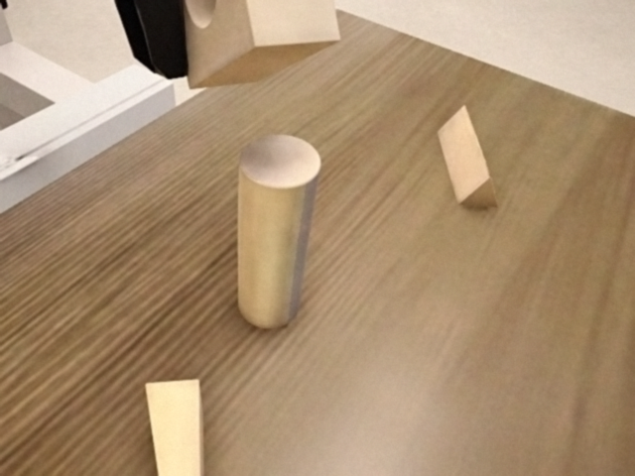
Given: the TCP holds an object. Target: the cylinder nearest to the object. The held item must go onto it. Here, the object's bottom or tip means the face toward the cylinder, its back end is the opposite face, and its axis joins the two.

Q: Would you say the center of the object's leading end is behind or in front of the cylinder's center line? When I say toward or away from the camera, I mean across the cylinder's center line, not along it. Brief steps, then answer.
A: Bottom at (256, 68), cylinder at (280, 158)
Gap along the axis ≈ 26.2 mm
Pushed straight on, it lands at (255, 131)
Its miss has a component of 25.0 px away from the viewer
Scale that way ≈ 1.67 px/mm
Offset = 25.0 / 1.67 = 15.0 mm
Final answer: behind
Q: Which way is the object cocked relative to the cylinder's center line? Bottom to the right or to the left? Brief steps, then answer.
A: Bottom at (256, 68)
20 mm back along its center line: (244, 6)
If it were straight, that would be at (258, 9)
The difference has a component of 15.2 px to the left
At about 3.14 px/mm, that's 15.2 / 3.14 = 4.8 mm
Its back end leans asin(4.8 / 20) = 14° that way, so its bottom points to the right
Final answer: right
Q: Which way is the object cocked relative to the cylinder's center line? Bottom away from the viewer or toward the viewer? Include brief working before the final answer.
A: If it were straight, the object would be seen about 61° from end-on
It's seen about 99° from end-on
Its back end leans 99 - 61 = 38° away from the viewer, so its bottom points toward the viewer
Final answer: toward
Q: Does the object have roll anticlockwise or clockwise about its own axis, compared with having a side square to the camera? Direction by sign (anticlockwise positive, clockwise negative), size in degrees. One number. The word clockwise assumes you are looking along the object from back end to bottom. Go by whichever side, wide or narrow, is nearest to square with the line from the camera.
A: +26
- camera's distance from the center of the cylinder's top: 18.7 cm
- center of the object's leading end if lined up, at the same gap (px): (285, 94)
